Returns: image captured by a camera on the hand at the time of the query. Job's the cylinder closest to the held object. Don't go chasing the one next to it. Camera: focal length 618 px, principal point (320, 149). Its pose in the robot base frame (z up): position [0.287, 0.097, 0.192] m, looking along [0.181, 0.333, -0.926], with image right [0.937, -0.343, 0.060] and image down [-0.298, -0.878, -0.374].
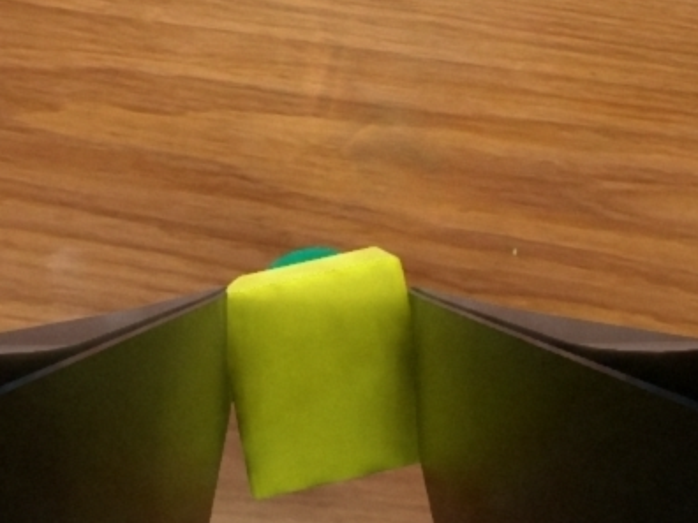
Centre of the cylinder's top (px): (318, 317)
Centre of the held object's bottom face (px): (322, 337)
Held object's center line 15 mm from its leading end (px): (323, 357)
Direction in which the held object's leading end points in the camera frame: [-0.01, 0.09, 1.00]
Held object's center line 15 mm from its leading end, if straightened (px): (328, 329)
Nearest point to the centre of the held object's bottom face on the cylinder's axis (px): (319, 313)
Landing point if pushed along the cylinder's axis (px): (321, 340)
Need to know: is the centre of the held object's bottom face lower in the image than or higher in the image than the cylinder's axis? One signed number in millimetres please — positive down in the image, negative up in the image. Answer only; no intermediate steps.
+5
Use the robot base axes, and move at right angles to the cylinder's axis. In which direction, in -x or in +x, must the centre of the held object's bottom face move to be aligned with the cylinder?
+x
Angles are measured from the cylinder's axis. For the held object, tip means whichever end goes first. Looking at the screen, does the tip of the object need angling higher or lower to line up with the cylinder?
Lower
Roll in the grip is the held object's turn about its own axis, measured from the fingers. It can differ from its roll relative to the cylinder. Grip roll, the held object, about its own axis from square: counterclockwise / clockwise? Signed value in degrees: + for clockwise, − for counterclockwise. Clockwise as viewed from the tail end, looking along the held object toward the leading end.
-11
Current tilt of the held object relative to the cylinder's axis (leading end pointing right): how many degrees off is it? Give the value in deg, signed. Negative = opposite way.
+3
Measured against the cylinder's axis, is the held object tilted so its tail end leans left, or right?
Left
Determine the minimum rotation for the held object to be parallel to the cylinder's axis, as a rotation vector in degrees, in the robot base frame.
[-15, 9, 0]
